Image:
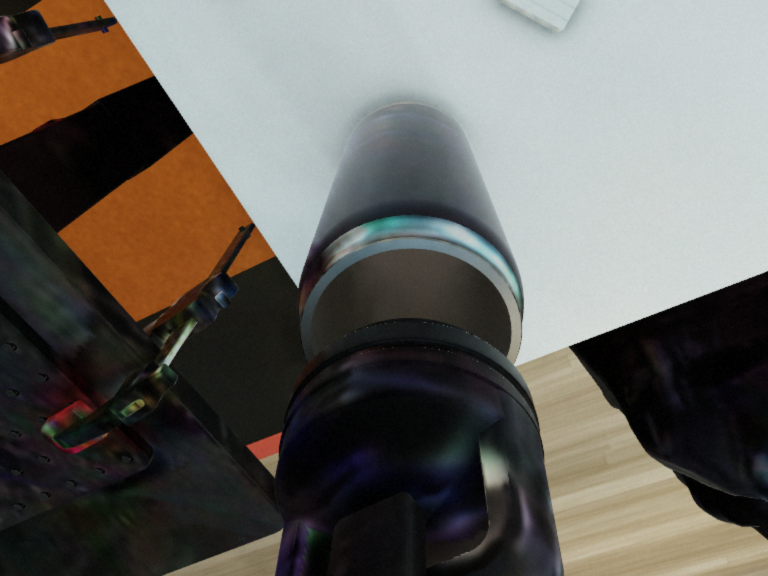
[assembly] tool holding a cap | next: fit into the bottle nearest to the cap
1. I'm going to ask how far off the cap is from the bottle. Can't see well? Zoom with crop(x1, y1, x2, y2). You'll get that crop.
crop(240, 140, 640, 540)
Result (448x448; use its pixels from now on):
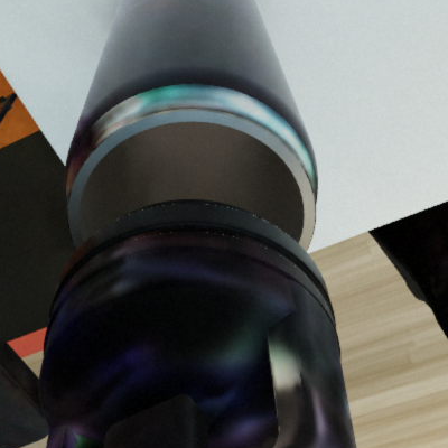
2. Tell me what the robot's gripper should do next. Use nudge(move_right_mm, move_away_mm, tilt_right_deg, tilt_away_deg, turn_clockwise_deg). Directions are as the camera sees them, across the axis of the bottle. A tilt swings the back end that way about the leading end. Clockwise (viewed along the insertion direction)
nudge(0.3, -12.9, 1, 1, 0)
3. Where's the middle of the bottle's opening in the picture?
(190,223)
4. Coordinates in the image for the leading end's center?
(190,301)
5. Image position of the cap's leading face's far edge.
(192,386)
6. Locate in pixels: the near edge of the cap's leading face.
(189,199)
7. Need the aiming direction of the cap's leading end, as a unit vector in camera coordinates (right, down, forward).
[0.05, -0.47, 0.88]
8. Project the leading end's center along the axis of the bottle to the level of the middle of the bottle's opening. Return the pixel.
(190,256)
